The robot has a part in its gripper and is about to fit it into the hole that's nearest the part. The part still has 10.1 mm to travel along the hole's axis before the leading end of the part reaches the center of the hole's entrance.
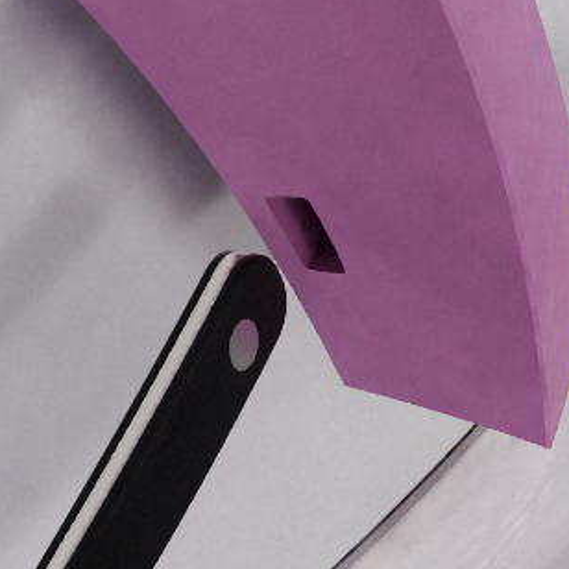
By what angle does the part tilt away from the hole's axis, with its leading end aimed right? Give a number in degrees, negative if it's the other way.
0
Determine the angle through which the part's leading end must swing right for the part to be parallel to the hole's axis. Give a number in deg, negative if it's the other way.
0
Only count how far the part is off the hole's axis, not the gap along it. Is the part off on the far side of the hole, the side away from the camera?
No
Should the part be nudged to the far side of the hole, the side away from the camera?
Yes
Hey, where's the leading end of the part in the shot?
x=263, y=265
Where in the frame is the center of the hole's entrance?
x=306, y=235
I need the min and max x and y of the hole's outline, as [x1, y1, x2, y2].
[261, 196, 348, 275]
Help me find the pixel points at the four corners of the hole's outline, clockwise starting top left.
x=261, y=196, x=307, y=197, x=348, y=275, x=305, y=269
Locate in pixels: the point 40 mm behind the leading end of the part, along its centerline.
x=116, y=533
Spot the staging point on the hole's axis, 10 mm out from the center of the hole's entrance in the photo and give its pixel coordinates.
x=281, y=289
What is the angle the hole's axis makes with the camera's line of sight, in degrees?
54°
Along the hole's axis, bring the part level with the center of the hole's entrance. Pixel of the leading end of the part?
x=290, y=210
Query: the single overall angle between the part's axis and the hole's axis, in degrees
0°
